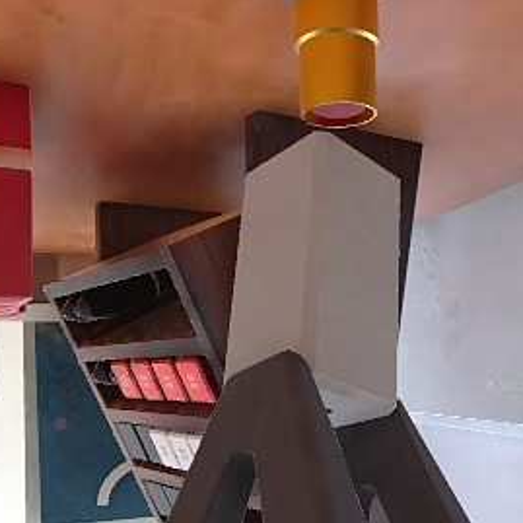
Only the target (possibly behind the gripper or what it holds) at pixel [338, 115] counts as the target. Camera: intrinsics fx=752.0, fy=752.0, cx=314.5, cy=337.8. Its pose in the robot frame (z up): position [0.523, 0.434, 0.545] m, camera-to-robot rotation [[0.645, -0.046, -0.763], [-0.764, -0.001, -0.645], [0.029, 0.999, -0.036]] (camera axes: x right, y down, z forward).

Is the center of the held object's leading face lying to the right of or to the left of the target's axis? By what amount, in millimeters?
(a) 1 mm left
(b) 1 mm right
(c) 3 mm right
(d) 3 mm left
d
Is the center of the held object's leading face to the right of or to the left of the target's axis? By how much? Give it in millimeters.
left, 3 mm
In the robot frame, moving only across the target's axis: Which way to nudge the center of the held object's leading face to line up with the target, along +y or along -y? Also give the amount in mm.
+y, 4 mm
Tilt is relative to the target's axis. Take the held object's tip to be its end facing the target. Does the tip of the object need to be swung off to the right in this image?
No.
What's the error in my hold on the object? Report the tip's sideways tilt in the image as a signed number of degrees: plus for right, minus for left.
4°
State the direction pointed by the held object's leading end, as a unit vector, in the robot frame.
[-0.22, -0.29, -0.93]
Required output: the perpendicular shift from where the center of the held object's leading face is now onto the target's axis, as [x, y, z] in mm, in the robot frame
[8.7, 3.6, 0.0]
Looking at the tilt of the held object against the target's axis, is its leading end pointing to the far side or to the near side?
far side
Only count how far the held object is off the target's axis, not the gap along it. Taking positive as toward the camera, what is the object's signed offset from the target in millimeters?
-9 mm
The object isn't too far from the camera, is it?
Yes, it is.
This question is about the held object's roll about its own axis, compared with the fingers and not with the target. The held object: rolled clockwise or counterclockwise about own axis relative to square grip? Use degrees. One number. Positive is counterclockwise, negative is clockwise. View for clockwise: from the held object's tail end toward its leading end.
+3
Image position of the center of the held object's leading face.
(322, 180)
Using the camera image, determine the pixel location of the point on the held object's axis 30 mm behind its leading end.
(313, 331)
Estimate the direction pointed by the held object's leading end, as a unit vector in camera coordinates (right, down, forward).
[0.06, -0.92, 0.39]
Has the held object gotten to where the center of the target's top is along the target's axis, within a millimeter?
no
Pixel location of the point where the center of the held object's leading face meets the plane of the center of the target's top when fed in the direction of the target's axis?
(321, 132)
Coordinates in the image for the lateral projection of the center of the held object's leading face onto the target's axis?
(340, 167)
